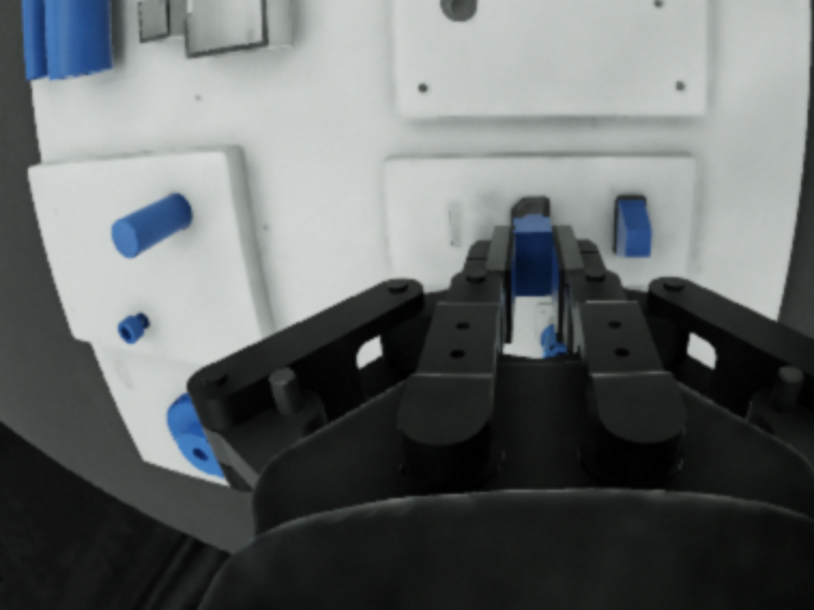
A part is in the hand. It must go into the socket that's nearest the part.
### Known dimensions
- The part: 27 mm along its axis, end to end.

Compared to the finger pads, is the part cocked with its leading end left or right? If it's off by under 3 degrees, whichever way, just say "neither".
neither
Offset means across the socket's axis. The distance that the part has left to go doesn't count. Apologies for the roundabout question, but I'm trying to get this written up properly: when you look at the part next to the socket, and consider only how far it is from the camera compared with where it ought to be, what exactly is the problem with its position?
It's too far from the camera
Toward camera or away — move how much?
2 mm toward the camera.
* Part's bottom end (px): (531, 238)
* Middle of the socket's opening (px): (530, 226)
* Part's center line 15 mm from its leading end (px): (532, 251)
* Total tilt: 3 degrees
